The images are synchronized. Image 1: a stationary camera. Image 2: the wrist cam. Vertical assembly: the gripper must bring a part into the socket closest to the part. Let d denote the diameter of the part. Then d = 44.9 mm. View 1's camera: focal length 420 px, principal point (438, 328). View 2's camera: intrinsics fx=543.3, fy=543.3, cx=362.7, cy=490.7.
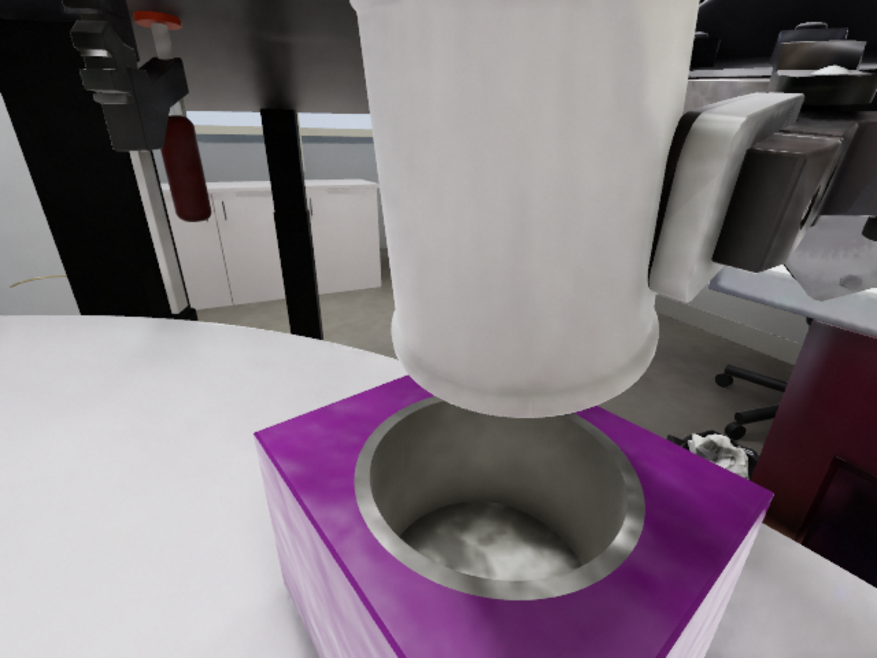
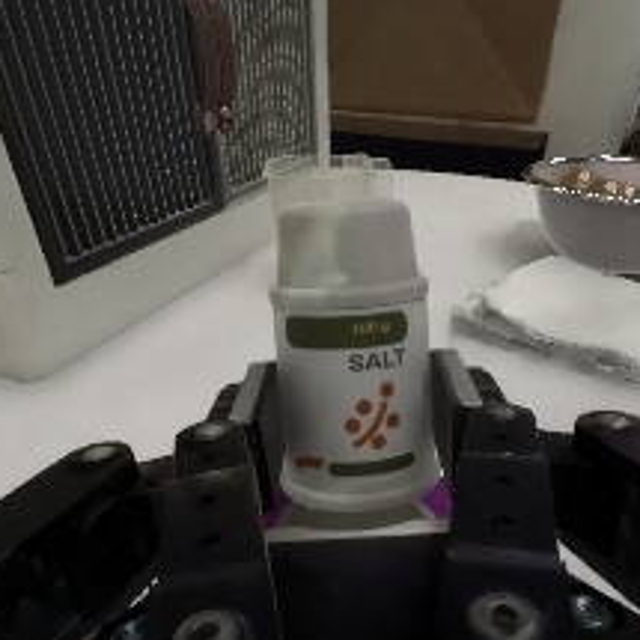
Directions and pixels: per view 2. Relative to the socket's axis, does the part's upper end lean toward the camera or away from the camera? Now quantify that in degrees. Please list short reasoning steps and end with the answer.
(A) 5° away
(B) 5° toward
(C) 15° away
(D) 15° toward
If it were straight, the part would be seen about 50° from end-on
It's seen about 65° from end-on
Its upper end leans 65 - 50 = 15° away from the camera, so its lower end points toward the camera
Final answer: C
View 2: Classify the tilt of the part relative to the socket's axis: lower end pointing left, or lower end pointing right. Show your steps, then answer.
Lower end at (360, 476)
50 mm back along its center line: (349, 287)
If it were straight, that would be at (365, 301)
The difference has a component of 17.5 px left
At about 4.34 px/mm, that's 17.5 / 4.34 = 4.0 mm
Its upper end leans asin(4.0 / 50) = 5° that way, so its lower end points right
Final answer: right
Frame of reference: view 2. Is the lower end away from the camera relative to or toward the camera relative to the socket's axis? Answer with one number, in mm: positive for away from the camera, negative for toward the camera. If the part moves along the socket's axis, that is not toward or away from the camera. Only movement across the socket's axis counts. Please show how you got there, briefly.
View 2: lower end at (360, 476), socket at (357, 536)
View 1: lower end at (517, 327), socket at (494, 463)
Let g be the gap along the axis, d the offset away from view 2's camera, and s the offset to the right in view 2
s ≈ 0.3 mm
In view 2 it looks 16.8 mm out along the axis: 0.69 g + 0.72 d = 16.8
In view 1 it looks 24.0 mm out along the axis: 0.76 g - 0.52 d + 0.4 s = 24.0
Solving: g = 28.6 mm, d = -4.1 mm
Final answer: -4.1
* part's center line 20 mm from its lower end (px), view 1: (516, 222)
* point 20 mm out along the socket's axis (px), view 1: (500, 377)
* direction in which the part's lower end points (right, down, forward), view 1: [0.13, 0.79, 0.60]
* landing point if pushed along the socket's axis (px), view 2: (358, 545)
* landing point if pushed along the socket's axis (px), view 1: (506, 453)
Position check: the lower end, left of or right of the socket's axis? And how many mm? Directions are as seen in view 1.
right, 2.3 mm
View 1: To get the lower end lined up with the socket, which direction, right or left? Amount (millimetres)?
left, 2.3 mm
